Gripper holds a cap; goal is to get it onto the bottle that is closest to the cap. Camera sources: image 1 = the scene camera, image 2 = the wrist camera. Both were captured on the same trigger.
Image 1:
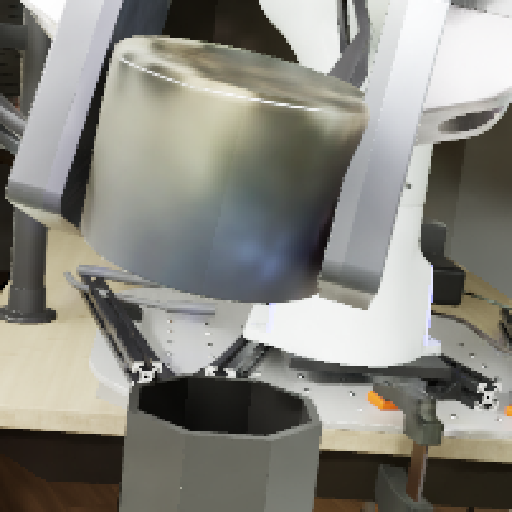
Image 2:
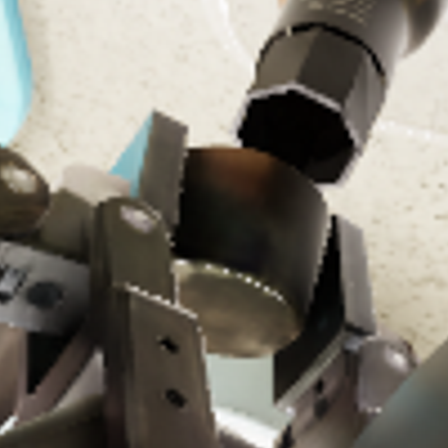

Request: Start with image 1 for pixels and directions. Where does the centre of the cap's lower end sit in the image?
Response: (205, 251)

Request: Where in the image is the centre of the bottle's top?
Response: (223, 403)

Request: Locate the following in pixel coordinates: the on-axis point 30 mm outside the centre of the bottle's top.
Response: (244, 190)

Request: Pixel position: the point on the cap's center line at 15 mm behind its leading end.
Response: (228, 144)

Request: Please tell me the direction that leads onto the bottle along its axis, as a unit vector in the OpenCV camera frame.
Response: [-0.09, 0.98, 0.20]

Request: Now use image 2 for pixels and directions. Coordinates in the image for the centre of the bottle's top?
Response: (295, 141)

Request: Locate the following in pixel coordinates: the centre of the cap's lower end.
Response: (242, 201)

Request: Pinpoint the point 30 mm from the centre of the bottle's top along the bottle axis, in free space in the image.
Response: (252, 238)

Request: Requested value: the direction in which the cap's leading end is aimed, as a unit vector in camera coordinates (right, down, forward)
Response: [0.27, -0.72, 0.64]

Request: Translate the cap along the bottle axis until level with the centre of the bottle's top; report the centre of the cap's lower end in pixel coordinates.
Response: (274, 135)

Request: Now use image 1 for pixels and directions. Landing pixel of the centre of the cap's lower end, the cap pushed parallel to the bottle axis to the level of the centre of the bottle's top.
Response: (192, 403)

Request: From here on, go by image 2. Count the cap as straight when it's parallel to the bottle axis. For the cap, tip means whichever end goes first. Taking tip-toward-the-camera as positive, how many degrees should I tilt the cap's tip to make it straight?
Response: -12 degrees

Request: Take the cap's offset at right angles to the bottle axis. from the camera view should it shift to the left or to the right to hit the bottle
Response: to the right

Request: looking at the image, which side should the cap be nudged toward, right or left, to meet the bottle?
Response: right

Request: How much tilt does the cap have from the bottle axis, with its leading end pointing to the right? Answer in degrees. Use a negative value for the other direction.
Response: -6

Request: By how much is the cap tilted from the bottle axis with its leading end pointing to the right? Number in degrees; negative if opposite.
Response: -6
